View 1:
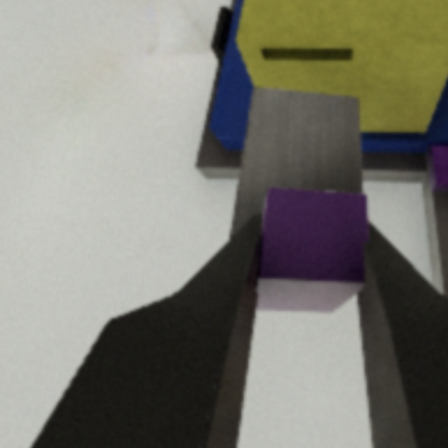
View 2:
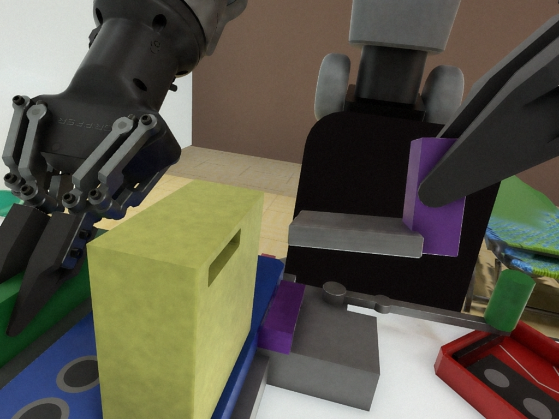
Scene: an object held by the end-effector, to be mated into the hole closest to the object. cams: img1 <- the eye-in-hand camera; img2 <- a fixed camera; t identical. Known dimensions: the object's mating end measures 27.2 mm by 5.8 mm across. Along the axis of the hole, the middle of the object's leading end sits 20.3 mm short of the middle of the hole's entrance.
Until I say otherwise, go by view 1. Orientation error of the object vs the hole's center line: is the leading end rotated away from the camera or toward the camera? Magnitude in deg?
6° away

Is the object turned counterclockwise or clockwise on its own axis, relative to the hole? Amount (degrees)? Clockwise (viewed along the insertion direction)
12° clockwise

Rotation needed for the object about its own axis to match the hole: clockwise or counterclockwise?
counterclockwise

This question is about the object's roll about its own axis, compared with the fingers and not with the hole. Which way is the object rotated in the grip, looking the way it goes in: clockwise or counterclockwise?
clockwise

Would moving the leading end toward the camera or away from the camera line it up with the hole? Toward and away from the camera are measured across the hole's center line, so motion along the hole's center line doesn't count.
away

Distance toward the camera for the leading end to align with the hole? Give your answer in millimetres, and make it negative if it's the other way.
-13.9

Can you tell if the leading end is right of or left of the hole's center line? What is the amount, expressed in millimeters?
0.4 mm right
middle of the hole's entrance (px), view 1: [307, 54]
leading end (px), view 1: [305, 96]
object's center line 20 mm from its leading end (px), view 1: [301, 175]
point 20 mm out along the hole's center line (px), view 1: [302, 115]
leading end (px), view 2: [294, 225]
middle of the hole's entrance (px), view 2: [226, 254]
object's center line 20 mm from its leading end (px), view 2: [362, 231]
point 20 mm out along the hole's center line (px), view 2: [287, 267]
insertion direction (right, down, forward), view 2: [-0.97, -0.18, 0.16]
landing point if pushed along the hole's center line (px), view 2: [231, 213]
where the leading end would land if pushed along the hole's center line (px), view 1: [310, 30]
